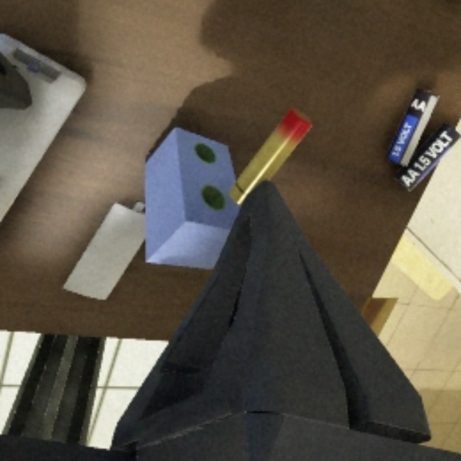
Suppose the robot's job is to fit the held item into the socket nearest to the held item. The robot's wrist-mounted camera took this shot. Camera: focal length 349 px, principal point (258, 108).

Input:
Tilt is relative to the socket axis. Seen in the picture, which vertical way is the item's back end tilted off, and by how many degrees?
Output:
Up, 7°

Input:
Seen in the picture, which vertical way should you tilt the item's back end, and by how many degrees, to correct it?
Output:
Down, 7°

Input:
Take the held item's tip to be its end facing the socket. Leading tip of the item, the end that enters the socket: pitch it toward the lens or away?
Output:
Away

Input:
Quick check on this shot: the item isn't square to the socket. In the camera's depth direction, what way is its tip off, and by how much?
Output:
Toward the camera, 6°

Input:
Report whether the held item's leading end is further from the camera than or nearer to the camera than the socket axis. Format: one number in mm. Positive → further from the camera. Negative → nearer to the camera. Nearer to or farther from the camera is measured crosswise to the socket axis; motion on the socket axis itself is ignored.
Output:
-3.7

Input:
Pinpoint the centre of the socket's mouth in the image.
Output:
(213, 197)

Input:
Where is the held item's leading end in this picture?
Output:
(237, 199)

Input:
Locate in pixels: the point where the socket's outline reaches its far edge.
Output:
(219, 191)

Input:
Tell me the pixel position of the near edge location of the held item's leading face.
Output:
(233, 204)

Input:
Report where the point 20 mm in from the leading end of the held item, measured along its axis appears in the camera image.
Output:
(265, 163)

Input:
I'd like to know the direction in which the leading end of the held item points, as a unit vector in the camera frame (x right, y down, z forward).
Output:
[-0.56, 0.78, 0.27]

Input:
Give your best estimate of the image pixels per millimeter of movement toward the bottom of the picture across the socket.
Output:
2.3

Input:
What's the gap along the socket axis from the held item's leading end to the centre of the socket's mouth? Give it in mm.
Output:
11.2 mm

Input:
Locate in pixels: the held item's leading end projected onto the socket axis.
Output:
(228, 182)

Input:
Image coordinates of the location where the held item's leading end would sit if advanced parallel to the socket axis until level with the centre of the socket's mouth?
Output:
(222, 214)

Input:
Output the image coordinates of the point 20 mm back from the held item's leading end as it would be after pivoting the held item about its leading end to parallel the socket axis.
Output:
(268, 169)
